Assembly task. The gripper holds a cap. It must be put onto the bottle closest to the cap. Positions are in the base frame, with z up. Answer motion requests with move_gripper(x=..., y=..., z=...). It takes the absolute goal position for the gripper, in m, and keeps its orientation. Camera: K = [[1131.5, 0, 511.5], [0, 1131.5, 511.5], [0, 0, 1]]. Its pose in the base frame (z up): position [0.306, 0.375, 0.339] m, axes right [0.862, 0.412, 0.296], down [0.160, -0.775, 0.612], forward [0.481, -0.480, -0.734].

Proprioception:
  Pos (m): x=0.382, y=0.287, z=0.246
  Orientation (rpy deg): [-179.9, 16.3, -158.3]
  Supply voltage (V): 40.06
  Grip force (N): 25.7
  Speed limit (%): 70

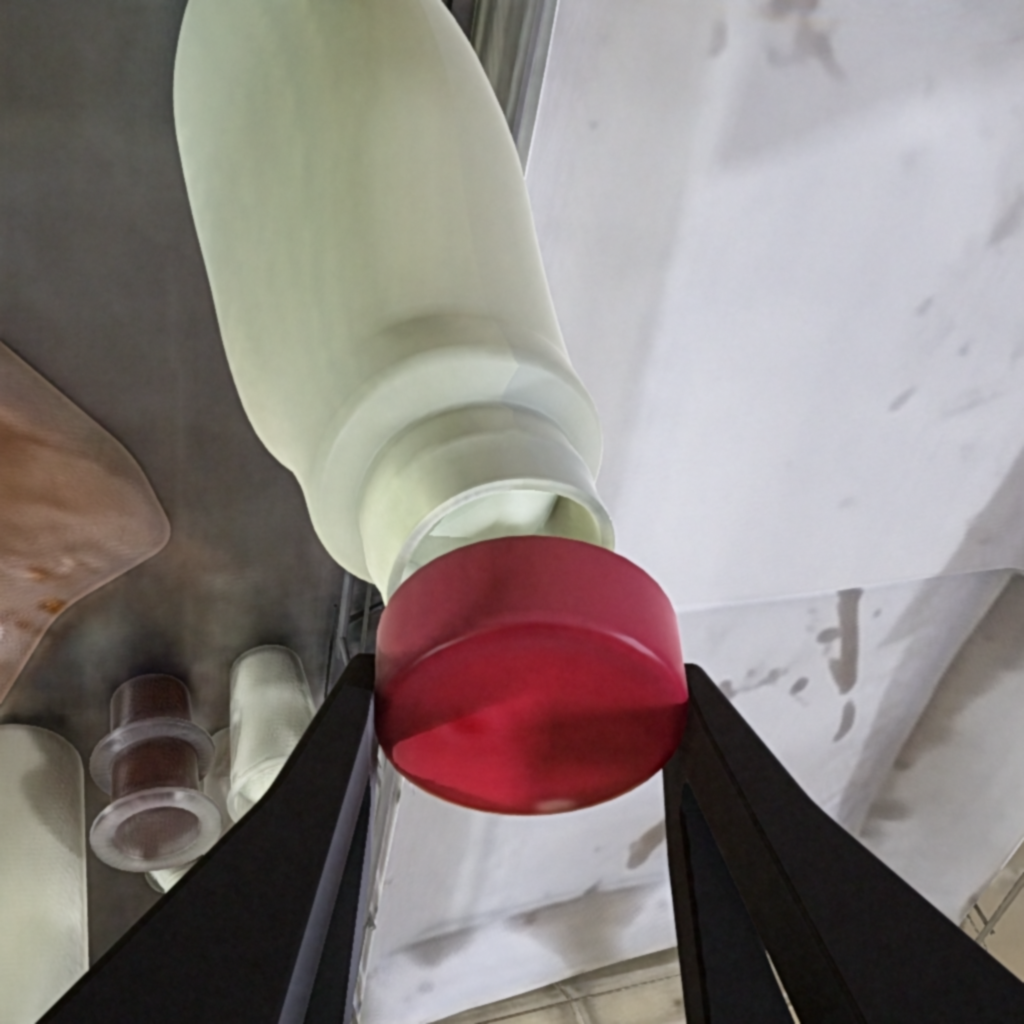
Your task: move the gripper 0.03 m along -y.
move_gripper(x=0.382, y=0.257, z=0.246)
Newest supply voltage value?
40.06 V
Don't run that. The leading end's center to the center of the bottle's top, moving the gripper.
move_gripper(x=0.383, y=0.287, z=0.232)
